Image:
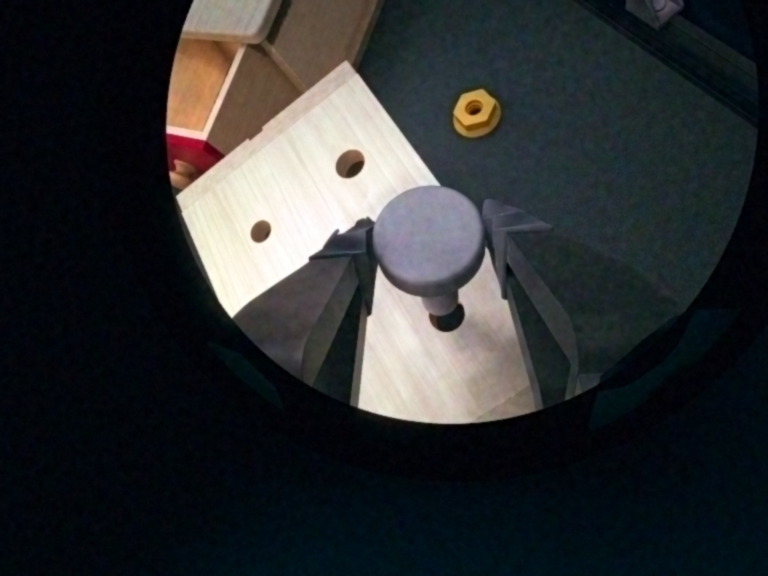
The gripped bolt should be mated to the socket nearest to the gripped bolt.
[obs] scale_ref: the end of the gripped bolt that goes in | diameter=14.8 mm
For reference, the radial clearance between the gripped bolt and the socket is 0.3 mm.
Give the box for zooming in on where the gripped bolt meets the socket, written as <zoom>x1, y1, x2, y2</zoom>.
<zoom>350, 230, 500, 380</zoom>
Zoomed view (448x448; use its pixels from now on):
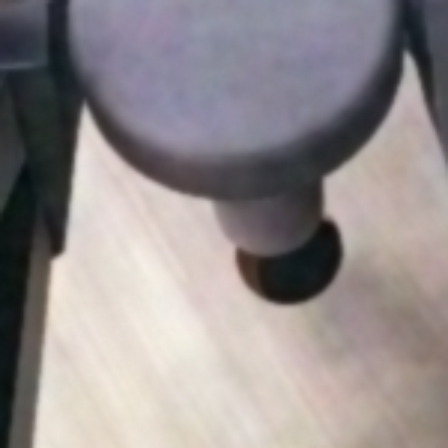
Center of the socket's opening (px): (288, 251)
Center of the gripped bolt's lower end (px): (269, 205)
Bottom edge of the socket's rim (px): (290, 304)
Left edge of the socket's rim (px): (236, 255)
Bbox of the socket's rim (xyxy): [236, 198, 342, 304]
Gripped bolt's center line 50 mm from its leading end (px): (235, 28)
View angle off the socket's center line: 18 deg
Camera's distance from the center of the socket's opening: 21.6 cm
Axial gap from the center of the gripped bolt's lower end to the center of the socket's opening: 19.1 mm
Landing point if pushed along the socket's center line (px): (302, 236)

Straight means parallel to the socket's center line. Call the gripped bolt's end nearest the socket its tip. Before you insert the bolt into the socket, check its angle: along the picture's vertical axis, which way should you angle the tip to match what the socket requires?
Up

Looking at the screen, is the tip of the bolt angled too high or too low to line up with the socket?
Too low

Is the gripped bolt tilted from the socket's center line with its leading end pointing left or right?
Left

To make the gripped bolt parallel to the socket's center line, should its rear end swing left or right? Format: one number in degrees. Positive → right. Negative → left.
-11

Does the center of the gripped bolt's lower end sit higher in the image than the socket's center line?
Yes
